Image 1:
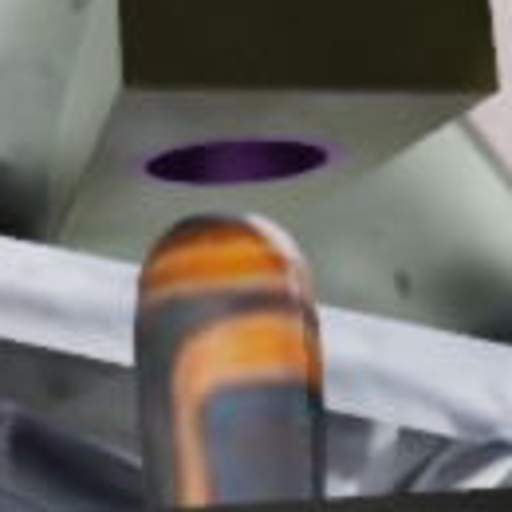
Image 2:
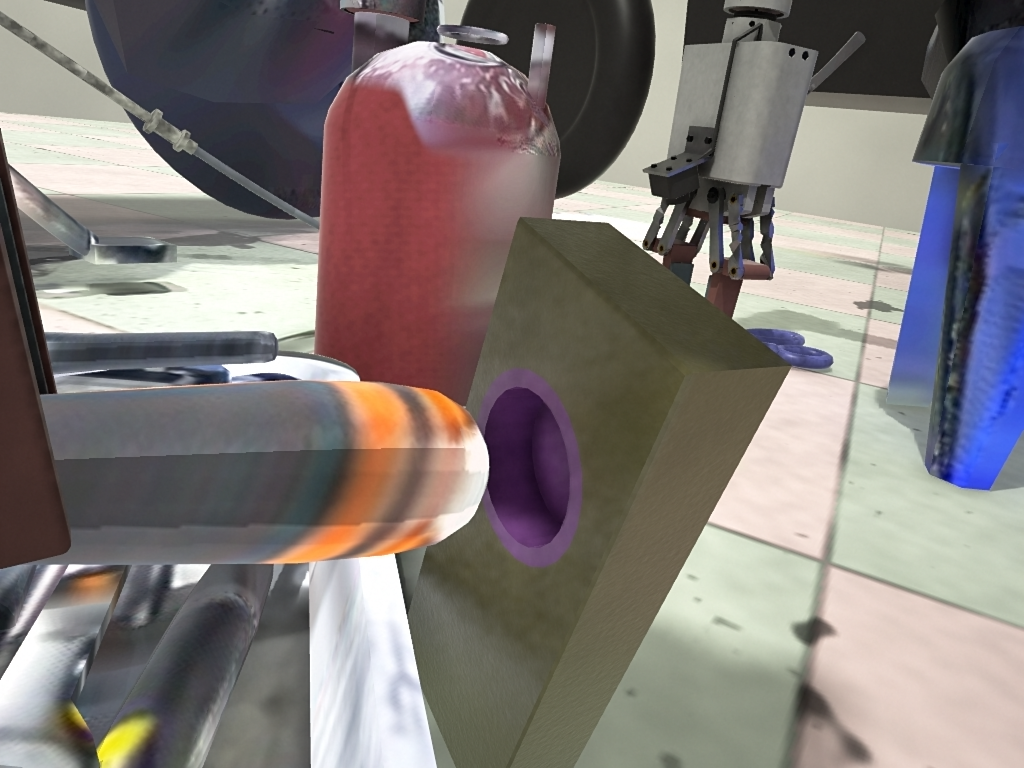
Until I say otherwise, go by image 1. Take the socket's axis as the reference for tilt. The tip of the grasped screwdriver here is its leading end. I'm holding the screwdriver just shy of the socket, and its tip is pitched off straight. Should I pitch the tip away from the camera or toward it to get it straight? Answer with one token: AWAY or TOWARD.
TOWARD
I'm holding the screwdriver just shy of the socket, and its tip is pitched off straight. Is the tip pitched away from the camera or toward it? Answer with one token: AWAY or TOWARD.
AWAY
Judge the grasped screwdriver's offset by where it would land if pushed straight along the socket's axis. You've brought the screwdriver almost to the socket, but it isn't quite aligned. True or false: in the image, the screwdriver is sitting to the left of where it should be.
True
